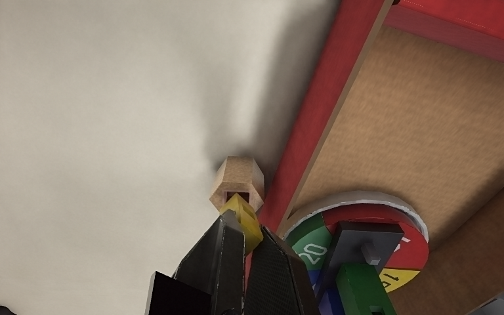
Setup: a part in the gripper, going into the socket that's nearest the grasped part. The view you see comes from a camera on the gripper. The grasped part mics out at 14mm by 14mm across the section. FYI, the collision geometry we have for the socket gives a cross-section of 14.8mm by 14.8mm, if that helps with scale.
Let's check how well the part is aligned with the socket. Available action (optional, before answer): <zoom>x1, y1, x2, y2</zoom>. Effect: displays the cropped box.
<zoom>180, 160, 280, 260</zoom>
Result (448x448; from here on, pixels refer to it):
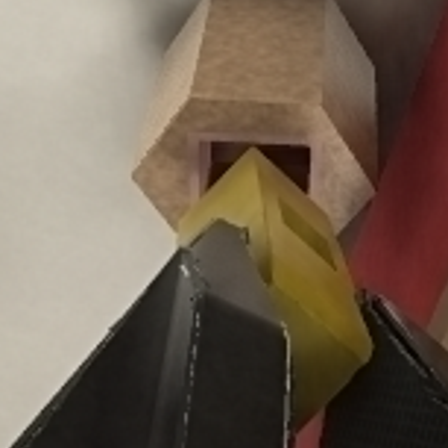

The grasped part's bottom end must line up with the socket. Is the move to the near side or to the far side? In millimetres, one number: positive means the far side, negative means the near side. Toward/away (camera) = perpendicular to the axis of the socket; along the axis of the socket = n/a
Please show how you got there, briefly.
Leading end at (253, 219), socket at (254, 185)
Gap along the axis ≈ 6.0 mm
Pushed straight in, it lands at (257, 186)
Its miss has a component of 0.8 px to the far side
Scale that way ≈ 5.55 px/mm
Offset = 0.8 / 5.55 = 0.1 mm
=> -0.1

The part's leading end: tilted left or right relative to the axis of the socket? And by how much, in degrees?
5° left

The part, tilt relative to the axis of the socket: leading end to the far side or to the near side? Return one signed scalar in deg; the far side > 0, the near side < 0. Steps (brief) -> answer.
If it were straight, the part would be seen about 45° from end-on
It's seen about 20° from end-on
Its rear end leans 45 - 20 = 25° to the near side, so its leading end points to the far side
=> 25

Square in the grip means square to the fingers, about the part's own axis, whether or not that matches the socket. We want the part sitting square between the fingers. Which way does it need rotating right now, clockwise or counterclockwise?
It needs rotating counterclockwise, by 15°.
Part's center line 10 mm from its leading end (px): (257, 248)
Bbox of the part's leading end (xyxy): [176, 144, 329, 292]
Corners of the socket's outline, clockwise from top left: (198, 139), (311, 145), (307, 228), (200, 222)
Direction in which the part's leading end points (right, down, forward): [-0.12, -0.12, 0.99]
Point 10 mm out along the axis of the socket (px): (247, 241)
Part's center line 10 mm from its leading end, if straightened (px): (246, 279)
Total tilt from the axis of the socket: 26°
